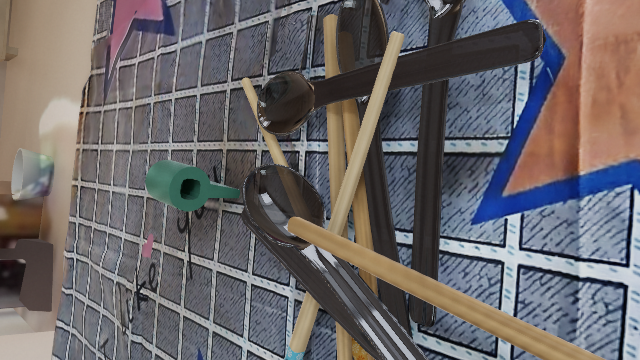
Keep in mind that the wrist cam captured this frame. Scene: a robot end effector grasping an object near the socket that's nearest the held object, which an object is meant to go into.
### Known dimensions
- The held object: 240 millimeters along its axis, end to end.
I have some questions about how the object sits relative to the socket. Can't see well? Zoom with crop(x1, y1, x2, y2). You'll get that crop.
crop(140, 100, 350, 310)
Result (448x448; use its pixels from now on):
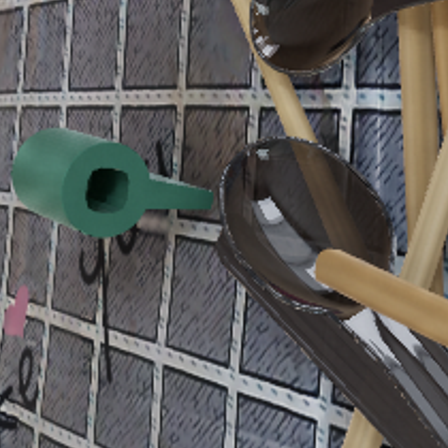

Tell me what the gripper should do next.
Tilt the object's tail end 4° toward the top of the picture, pivoting on its leading end. Shift the object 3 mm away from the viewer. Then push it straight in.
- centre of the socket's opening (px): (107, 190)
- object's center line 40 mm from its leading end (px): (444, 322)
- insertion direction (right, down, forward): [-0.61, -0.14, 0.78]
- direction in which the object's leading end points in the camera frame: [-0.57, -0.20, 0.80]
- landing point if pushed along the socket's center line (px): (99, 186)
